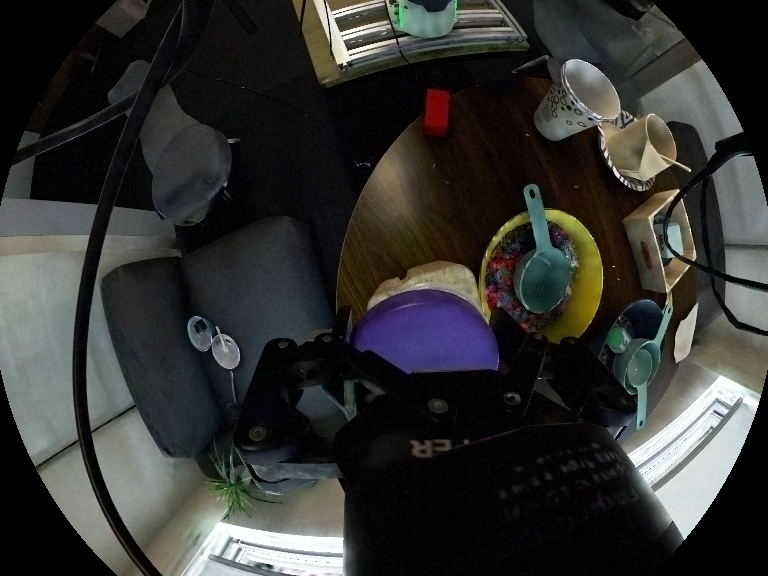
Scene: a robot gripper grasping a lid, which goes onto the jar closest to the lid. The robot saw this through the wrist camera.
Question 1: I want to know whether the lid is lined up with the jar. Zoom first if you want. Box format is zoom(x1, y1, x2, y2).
zoom(270, 190, 510, 430)
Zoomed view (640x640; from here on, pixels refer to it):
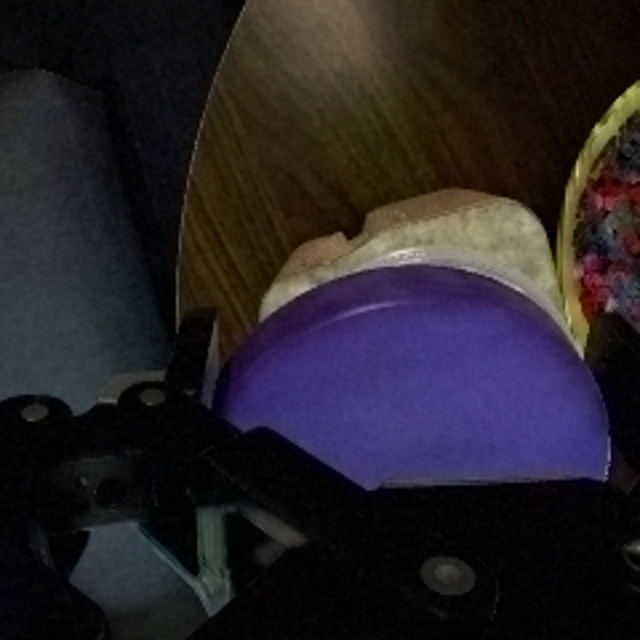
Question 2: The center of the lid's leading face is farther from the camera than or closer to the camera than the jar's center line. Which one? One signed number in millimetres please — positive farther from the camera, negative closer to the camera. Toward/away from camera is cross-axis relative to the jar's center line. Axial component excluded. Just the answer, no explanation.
-5.1
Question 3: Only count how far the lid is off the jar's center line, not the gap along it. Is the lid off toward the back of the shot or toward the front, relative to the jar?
Toward the front
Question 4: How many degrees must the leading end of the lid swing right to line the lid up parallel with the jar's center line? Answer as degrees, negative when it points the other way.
1
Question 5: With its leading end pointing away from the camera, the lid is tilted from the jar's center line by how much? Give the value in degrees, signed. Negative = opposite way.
-14
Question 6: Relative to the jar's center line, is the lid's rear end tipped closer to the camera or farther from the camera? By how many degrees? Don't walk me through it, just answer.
farther, 14°
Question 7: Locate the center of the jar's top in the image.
(441, 407)
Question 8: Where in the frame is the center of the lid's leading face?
(402, 454)
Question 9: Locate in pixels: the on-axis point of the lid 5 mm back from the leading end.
(405, 467)
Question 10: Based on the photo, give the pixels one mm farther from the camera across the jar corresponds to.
3.3
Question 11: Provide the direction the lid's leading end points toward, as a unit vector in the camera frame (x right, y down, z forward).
[-0.03, -0.36, 0.93]
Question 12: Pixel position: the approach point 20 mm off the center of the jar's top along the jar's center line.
(450, 432)
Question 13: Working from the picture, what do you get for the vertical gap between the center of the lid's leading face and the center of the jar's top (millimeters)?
37.5 mm
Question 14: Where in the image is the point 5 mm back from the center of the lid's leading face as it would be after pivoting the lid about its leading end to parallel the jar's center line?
(403, 462)
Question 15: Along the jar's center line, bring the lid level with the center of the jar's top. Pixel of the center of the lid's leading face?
(393, 403)
